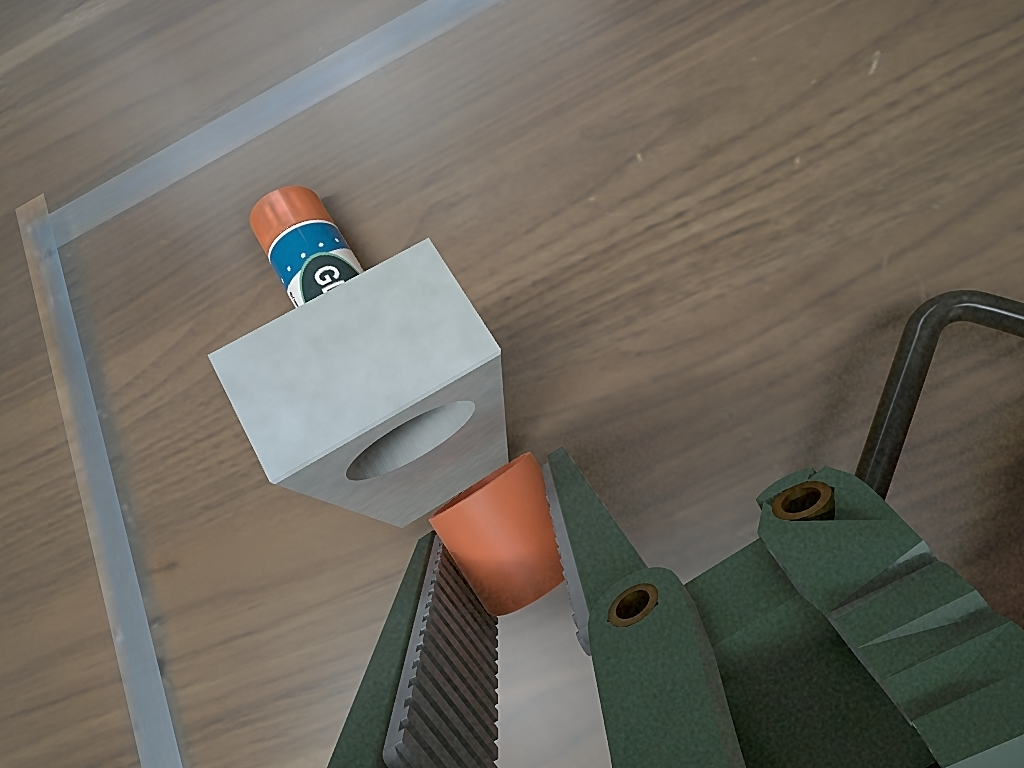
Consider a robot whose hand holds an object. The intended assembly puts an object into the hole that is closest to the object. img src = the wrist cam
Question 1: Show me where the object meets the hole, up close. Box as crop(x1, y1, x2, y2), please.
crop(280, 340, 580, 640)
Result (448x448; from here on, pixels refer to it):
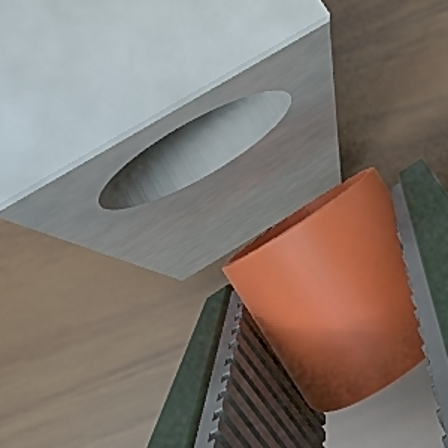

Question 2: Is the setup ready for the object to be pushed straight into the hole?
No. Tilt the object's tail end 2 deg to the left and 12 deg nearer to the camera, pivoting on its leading end. Shift the object 7.4 mm to the left and 21.1 mm nearer to the camera. Then slide it straight in.

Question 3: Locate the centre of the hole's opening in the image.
(198, 151)

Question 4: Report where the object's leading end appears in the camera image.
(298, 215)

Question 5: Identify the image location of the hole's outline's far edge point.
(213, 171)

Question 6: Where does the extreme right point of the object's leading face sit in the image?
(372, 166)

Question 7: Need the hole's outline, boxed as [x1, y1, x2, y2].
[98, 90, 291, 209]

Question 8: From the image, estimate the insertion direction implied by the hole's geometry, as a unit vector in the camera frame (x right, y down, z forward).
[-0.52, -0.81, 0.25]

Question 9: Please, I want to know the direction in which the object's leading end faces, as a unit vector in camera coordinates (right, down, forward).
[-0.54, -0.84, 0.05]

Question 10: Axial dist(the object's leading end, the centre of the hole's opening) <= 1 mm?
No

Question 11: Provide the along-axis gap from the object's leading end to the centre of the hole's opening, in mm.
10.9 mm

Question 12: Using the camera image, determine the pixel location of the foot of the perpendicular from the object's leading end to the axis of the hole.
(239, 223)

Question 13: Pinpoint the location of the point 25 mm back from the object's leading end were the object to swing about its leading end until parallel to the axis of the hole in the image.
(386, 364)
